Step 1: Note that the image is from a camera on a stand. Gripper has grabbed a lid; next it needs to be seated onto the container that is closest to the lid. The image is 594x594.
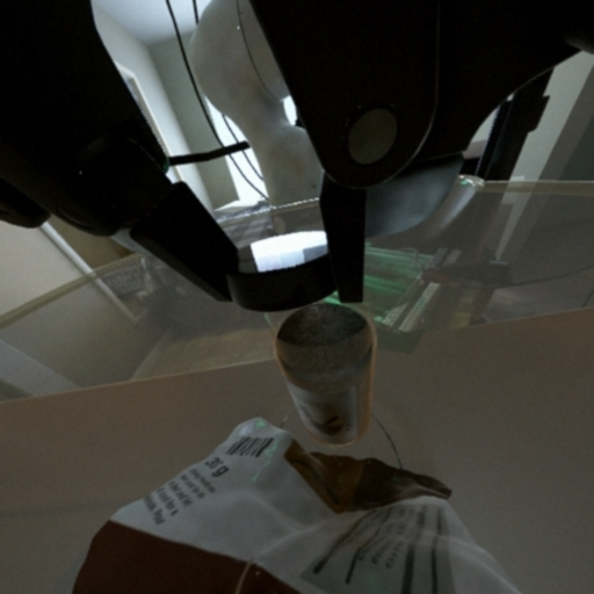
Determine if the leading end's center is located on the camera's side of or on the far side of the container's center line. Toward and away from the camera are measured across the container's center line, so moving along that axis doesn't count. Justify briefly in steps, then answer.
Leading end at [288, 278], container at [321, 330]
Gap along the axis ≈ 21.7 mm
Pushed straight on, it lands at [299, 318]
Its miss has a component of 15.5 px away from the camera
Scale that way ≈ 1.6 px/mm
Offset = 15.5 / 1.6 = 9.7 mm
Answer: far side
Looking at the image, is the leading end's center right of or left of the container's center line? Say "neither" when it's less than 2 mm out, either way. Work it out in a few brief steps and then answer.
Leading end at [288, 278], container at [321, 330]
Gap along the axis ≈ 21.7 mm
Pushed straight on, it lands at [299, 318]
Its miss has a component of 19.0 px left
Scale that way ≈ 2.27 px/mm
Offset = 19.0 / 2.27 = 8.4 mm
Answer: left
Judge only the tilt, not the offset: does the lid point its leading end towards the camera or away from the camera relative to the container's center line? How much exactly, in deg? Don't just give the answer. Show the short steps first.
If it were straight, the lid would be seen about 61° from end-on
It's seen about 66° from end-on
Its upper end leans 66 - 61 = 5° away from the camera, so its leading end points towards the camera
Answer: 5° towards
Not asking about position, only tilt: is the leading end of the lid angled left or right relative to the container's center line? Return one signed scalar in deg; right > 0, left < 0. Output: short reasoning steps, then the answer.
Leading end at [288, 278]
10 mm back along its center line: [283, 254]
If it were straight, that would be at [282, 255]
The difference has a component of 0.6 px right
At about 2.73 px/mm, that's 0.6 / 2.73 = 0.2 mm
Its upper end leans asin(0.2 / 10) = 1° that way, so its leading end points left
Answer: -1
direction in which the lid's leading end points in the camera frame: [0.18, 0.85, 0.50]
